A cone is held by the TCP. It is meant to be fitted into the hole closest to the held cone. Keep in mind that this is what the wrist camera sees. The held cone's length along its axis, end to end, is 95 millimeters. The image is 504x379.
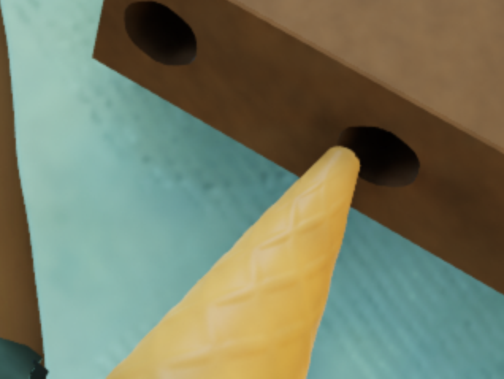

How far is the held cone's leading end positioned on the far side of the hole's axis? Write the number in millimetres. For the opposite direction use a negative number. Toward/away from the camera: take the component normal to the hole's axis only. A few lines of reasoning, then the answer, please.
Leading end at (348, 150), hole at (377, 157)
Gap along the axis ≈ 3.5 mm
Pushed straight in, it lands at (356, 135)
Its miss has a component of 10.3 px towards the camera
Scale that way ≈ 3.84 px/mm
Offset = 10.3 / 3.84 = 2.7 mm
So: -2.7
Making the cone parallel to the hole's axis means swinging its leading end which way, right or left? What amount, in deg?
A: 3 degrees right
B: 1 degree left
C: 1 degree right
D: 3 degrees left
D
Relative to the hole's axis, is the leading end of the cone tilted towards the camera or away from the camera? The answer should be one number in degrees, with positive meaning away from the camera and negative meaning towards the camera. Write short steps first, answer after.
If it were straight, the cone would be seen about 52° from end-on
It's seen about 67° from end-on
Its tail end leans 67 - 52 = 15° away from the camera, so its leading end points towards the camera
So: -15
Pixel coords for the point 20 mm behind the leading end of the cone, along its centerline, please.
(288, 257)
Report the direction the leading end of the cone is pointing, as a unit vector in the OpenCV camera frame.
[0.52, -0.78, 0.36]
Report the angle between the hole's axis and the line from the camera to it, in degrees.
52
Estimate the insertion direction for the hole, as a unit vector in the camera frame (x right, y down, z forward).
[0.46, -0.66, 0.60]
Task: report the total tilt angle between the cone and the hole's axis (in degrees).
15
